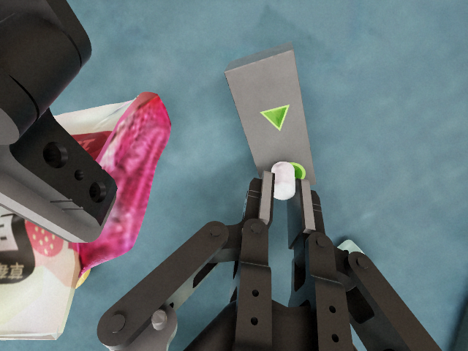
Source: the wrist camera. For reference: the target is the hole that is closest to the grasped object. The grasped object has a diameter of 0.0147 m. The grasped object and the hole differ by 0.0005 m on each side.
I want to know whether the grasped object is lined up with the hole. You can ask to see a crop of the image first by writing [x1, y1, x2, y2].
[240, 110, 340, 210]
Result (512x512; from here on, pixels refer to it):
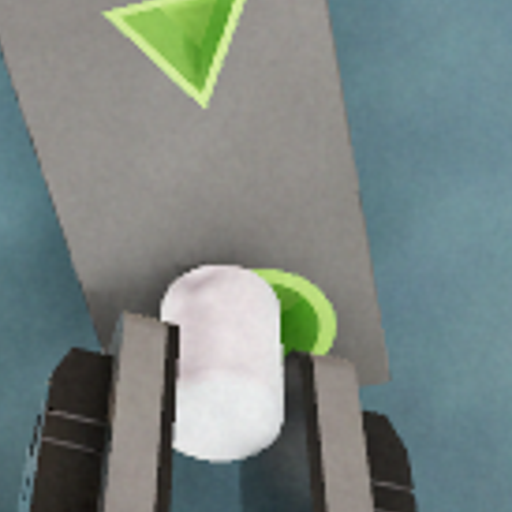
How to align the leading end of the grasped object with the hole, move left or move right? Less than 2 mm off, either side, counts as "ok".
right
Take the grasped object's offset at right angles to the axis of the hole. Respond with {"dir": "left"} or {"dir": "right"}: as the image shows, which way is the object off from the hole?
{"dir": "left"}
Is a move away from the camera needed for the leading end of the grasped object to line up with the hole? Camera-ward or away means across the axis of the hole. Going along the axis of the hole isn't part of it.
yes
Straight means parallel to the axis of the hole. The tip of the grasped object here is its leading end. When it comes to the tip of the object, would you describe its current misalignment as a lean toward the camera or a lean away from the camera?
Toward
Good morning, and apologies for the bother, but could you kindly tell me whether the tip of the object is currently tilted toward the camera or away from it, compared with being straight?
Toward
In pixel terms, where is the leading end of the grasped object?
(220, 305)
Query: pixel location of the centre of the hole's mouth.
(258, 330)
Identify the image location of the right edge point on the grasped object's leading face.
(279, 302)
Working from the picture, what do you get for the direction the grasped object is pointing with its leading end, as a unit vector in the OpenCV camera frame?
[0.16, -0.67, 0.73]
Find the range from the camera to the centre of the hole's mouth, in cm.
16.7 cm
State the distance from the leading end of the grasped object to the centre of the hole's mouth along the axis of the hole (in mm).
2.0 mm
